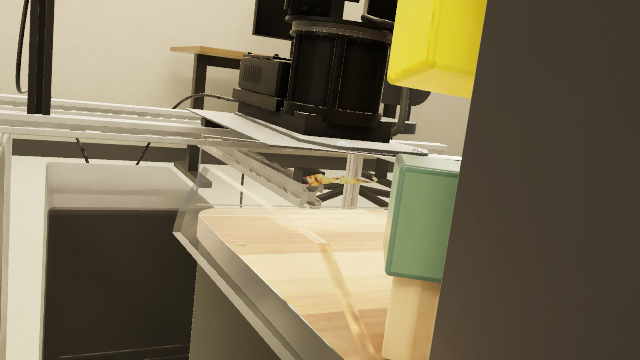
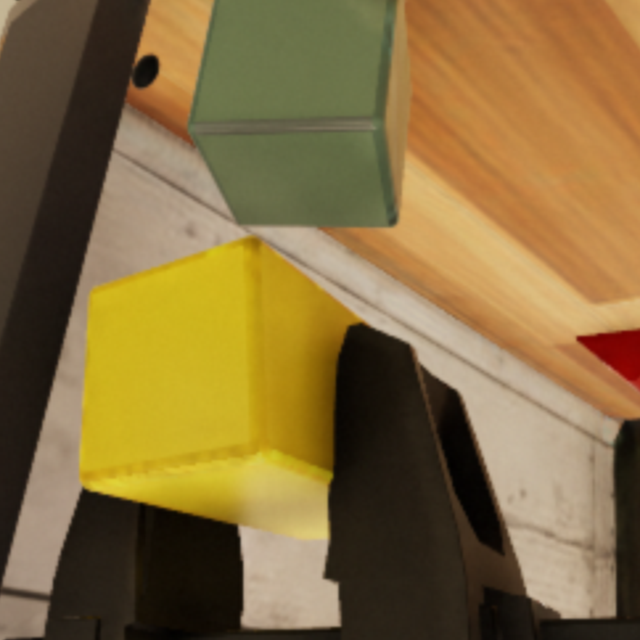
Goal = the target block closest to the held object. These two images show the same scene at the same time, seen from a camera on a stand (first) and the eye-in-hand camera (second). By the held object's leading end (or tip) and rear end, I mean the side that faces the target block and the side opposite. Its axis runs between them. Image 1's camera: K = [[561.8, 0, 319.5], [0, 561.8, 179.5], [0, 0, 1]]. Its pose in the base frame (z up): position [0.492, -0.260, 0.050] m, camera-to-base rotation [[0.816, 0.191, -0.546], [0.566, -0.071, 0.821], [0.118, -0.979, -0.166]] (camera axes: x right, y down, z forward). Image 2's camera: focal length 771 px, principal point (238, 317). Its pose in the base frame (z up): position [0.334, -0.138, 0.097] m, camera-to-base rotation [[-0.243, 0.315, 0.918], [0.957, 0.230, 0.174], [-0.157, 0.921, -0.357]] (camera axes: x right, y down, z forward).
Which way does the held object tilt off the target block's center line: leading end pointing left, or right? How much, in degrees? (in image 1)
right, 2°
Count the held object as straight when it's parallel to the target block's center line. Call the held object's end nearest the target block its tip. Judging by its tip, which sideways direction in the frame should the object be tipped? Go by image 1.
Left
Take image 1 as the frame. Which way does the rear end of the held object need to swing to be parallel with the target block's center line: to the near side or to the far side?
near side
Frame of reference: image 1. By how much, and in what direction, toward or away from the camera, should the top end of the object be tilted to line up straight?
10° toward the camera
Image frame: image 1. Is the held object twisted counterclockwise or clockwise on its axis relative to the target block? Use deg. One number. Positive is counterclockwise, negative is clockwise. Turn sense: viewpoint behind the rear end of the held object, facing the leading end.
+19
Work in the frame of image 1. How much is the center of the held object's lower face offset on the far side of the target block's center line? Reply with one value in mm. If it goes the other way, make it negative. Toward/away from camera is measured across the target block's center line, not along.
-0.3
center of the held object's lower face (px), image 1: (510, 96)
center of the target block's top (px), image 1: (451, 164)
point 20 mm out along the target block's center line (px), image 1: (463, 91)
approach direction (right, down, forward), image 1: [-0.12, 0.98, 0.17]
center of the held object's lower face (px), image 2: (280, 331)
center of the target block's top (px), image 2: (297, 184)
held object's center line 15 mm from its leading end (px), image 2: (283, 420)
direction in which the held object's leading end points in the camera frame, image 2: [-0.01, -0.91, 0.41]
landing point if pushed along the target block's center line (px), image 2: (296, 222)
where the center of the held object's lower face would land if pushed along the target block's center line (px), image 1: (497, 171)
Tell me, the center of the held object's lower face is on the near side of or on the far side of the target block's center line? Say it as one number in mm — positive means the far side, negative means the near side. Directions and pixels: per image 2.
+12.3
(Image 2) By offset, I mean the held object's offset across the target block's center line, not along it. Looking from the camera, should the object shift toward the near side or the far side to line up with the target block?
Near side
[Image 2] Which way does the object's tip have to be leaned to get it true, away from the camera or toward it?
Toward
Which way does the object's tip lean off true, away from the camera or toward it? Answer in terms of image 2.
Away
